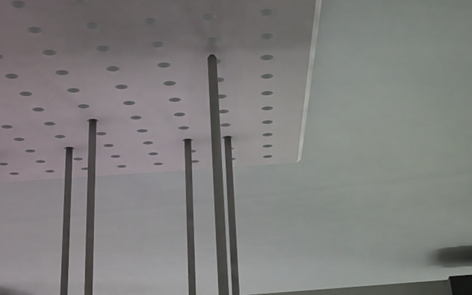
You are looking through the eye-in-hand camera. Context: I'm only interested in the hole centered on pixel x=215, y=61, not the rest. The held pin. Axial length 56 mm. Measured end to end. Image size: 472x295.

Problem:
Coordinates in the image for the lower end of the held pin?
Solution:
(211, 55)
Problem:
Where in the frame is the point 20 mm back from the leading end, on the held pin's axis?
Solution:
(217, 160)
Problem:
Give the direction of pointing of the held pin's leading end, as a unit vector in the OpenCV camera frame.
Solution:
[-0.05, -0.89, 0.45]
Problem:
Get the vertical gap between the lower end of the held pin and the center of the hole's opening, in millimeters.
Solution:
1
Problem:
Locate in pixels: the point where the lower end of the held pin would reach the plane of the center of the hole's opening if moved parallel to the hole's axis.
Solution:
(211, 50)
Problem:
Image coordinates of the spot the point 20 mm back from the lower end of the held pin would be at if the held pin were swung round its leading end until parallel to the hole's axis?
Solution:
(216, 160)
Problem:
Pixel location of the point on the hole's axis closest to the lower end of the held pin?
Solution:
(215, 65)
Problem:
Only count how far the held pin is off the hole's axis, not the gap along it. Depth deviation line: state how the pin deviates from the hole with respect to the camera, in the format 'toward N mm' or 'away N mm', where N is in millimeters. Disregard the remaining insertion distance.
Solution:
toward 5 mm
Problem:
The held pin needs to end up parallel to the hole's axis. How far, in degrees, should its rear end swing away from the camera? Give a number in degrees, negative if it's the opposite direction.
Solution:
1
